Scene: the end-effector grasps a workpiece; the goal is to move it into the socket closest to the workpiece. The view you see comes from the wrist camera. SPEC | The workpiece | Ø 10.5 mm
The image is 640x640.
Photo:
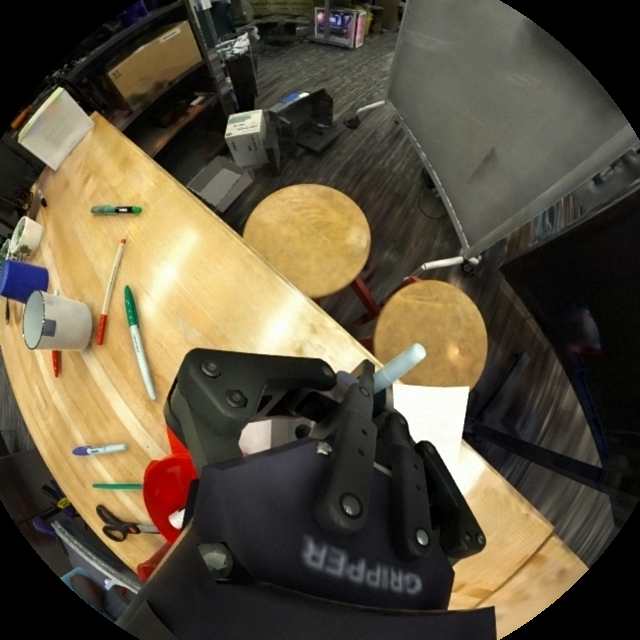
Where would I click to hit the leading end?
[311, 426]
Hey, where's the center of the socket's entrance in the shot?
[303, 433]
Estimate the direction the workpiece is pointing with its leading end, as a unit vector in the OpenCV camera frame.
[-0.48, 0.61, 0.63]
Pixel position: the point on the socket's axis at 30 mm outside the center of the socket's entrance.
[322, 423]
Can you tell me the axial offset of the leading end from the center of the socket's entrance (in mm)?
18.9 mm
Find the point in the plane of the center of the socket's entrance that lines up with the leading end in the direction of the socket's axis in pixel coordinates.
[300, 432]
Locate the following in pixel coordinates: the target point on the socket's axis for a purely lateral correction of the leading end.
[315, 427]
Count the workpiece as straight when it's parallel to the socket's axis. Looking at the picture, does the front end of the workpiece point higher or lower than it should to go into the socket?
lower
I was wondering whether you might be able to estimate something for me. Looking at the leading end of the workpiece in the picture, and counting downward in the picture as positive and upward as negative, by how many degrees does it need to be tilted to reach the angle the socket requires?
-2°
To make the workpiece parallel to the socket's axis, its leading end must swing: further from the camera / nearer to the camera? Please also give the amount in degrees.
Further, 1 deg
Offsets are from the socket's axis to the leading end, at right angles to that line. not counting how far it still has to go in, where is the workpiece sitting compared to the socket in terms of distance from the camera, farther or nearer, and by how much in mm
nearer, 2.1 mm
